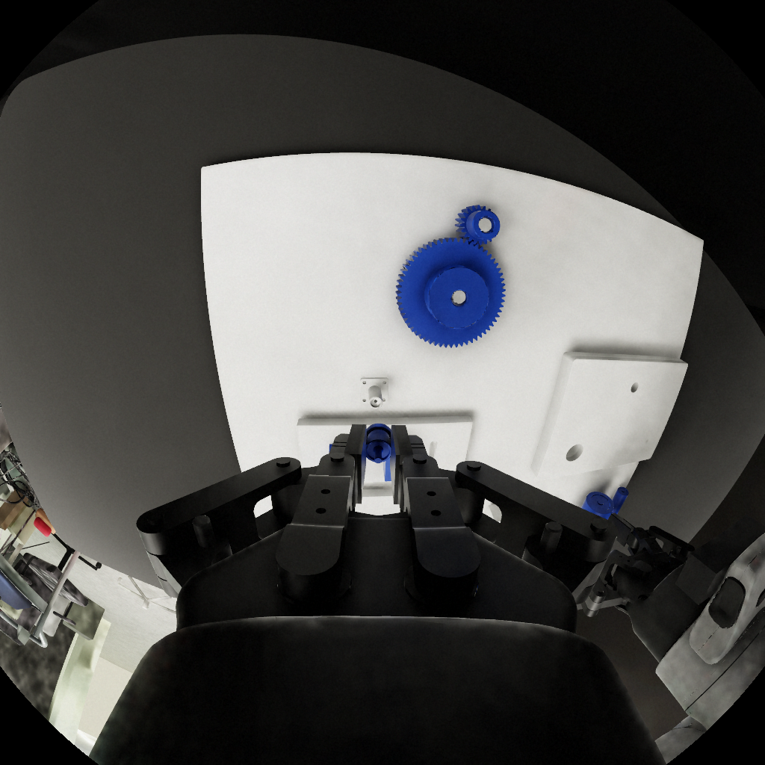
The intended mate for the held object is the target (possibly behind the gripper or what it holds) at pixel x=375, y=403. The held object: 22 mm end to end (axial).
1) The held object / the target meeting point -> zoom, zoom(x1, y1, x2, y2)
zoom(320, 370, 440, 490)
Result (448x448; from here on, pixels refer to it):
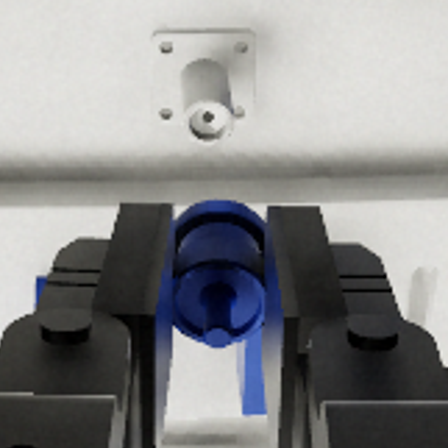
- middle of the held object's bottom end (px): [219, 243]
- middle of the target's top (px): [208, 123]
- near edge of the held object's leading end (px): [213, 197]
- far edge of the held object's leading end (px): [224, 287]
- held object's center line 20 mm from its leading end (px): [217, 327]
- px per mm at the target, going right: 6.4
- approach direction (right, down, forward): [-0.08, -0.44, 0.90]
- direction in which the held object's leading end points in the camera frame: [0.00, -0.38, 0.93]
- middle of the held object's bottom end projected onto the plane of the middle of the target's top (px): [206, 137]
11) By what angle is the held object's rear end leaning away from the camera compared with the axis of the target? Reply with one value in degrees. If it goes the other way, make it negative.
-4
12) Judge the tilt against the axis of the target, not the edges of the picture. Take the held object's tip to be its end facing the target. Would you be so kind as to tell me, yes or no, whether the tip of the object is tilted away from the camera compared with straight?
Yes
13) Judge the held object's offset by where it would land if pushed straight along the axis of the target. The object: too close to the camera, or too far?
Too far
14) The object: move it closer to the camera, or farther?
Closer
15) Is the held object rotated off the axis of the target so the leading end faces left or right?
right
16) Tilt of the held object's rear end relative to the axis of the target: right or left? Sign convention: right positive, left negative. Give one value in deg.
-4
